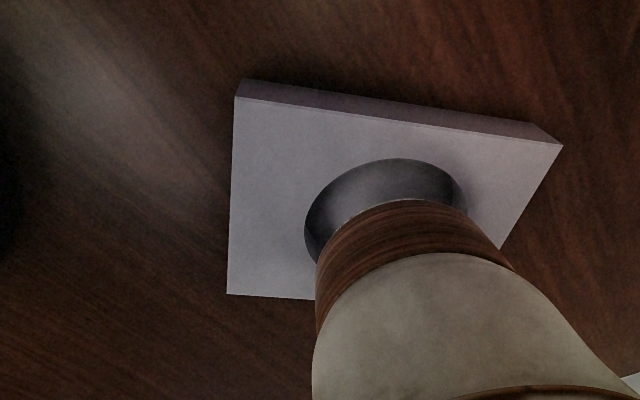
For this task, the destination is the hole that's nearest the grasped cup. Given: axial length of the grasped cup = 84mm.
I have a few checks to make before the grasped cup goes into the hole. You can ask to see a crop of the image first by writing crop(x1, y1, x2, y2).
crop(250, 20, 630, 400)
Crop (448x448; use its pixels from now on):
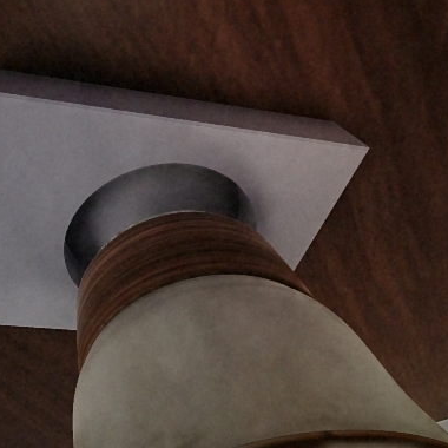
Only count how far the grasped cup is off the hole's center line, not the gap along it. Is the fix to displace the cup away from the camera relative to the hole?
No
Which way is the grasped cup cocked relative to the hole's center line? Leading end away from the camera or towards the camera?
Away
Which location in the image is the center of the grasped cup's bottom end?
(174, 291)
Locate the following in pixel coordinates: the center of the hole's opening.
(159, 248)
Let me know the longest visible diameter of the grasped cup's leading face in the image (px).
188 px
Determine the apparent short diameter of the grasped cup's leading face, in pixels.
147 px
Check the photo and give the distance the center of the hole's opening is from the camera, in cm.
16.0 cm
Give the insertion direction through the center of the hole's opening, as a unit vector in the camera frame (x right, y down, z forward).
[-0.06, -0.57, 0.82]
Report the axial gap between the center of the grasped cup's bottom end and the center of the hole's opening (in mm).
17.3 mm
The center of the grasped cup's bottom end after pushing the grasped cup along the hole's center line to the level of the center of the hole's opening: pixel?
(164, 258)
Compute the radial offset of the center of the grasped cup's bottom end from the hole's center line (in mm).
5.7 mm
